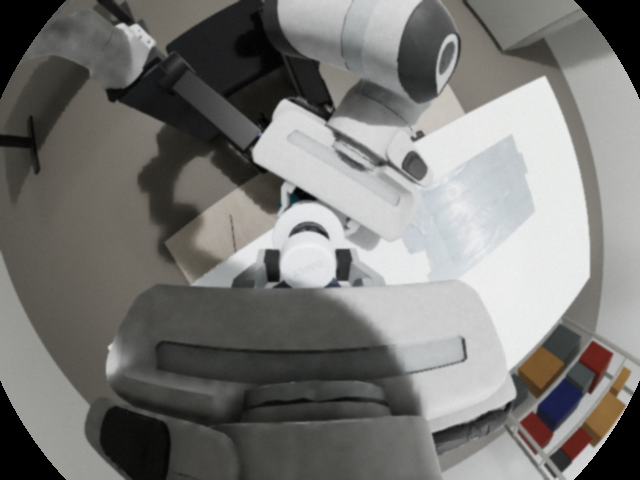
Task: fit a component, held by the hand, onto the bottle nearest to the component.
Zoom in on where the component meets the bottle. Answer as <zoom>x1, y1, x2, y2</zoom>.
<zoom>250, 190, 350, 290</zoom>
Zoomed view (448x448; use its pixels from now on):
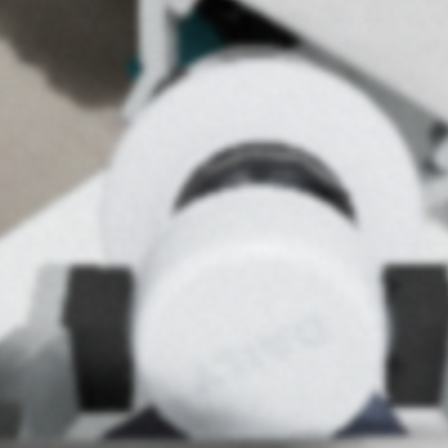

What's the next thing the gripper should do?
Tilt the component's back end 13.9° up in the image, pivoting on its leading end. Shift the component 2 mm right and 5 mm up in the image. Then guide it straight on.

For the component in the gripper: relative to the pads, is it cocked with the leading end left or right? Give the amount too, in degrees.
Right, 0.2°
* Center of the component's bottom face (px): (258,298)
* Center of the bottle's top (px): (265,254)
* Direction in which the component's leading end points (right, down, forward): [-0.06, -0.42, 0.91]

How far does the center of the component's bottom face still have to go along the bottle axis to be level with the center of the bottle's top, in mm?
Hard to tell from nearly end-on: about 8 to 28 mm. A look from the side would help.
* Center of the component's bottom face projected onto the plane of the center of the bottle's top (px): (256,280)
